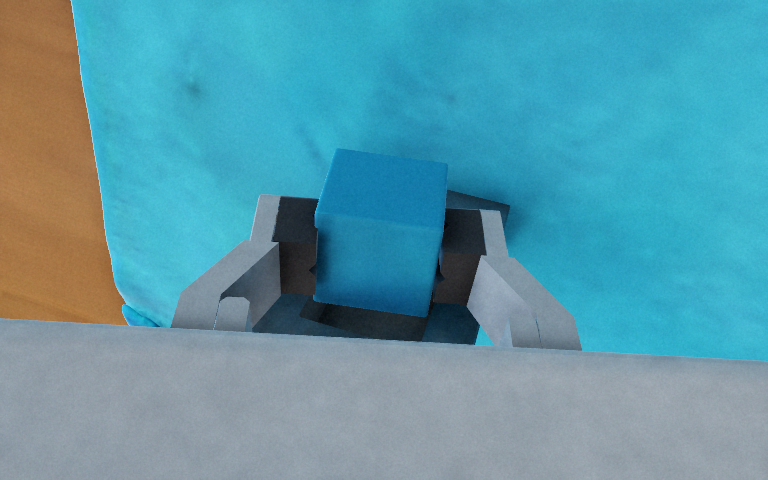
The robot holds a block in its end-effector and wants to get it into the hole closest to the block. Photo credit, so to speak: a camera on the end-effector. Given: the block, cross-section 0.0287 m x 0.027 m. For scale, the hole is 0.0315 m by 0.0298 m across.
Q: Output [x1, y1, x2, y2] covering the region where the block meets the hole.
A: [220, 160, 510, 450]
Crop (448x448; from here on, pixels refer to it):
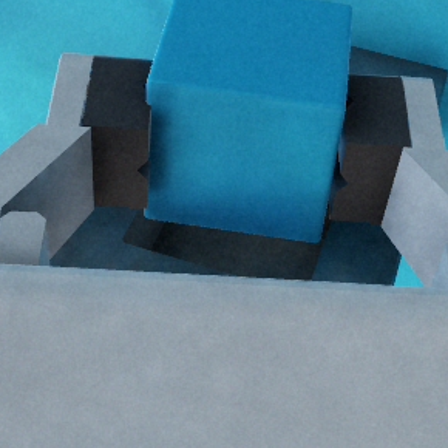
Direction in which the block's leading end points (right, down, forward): [-0.09, 0.75, 0.66]
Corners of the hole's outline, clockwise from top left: [182, 131], [346, 176], [305, 296], [120, 241]
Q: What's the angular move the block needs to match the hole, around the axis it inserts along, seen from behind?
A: 10 degrees clockwise
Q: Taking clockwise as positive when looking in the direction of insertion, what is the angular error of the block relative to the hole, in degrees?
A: -10°
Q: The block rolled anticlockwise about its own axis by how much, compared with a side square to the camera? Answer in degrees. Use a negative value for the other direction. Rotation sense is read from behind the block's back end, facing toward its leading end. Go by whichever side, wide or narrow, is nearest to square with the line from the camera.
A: -3
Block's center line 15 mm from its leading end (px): [248, 108]
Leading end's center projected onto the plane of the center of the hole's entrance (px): [238, 199]
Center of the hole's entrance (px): [239, 207]
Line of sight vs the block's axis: 46°
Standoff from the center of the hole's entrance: 5.7 mm
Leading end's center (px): [241, 175]
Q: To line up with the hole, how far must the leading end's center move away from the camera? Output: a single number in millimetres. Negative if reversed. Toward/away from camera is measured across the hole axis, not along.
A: -1.9
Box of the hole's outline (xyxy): [120, 131, 346, 296]
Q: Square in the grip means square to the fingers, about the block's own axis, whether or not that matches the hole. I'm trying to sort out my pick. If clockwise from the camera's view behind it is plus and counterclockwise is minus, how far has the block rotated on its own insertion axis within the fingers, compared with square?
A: 7°
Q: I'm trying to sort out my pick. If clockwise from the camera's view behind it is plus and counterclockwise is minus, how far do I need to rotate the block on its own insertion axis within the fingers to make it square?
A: -7°
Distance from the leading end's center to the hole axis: 2.0 mm
